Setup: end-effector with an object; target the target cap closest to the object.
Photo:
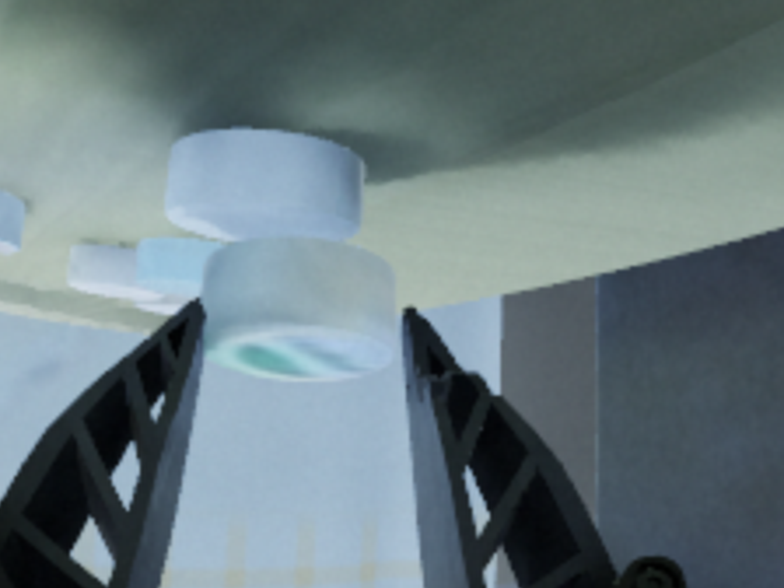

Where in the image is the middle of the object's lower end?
(299, 275)
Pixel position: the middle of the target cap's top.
(262, 228)
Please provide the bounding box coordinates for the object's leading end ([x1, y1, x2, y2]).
[204, 234, 395, 308]
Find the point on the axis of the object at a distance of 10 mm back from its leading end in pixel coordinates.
(296, 330)
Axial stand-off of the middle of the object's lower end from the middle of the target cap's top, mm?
7.6 mm
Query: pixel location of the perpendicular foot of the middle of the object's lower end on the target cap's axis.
(259, 272)
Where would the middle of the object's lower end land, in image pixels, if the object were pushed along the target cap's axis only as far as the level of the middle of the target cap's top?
(302, 232)
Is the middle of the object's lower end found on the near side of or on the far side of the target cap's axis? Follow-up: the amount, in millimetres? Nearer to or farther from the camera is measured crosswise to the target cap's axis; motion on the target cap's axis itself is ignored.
Unclear from this view: somewhere between 10.0 mm to the near side and 3.0 mm to the far side. A closer look or another angle would help.
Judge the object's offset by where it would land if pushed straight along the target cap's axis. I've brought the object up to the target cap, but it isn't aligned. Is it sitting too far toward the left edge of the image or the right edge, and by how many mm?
The right edge, 6.9 mm
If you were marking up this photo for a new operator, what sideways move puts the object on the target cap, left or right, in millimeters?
Left, 6.9 mm
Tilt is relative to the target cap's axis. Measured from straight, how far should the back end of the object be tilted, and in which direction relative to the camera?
14°, away from the camera
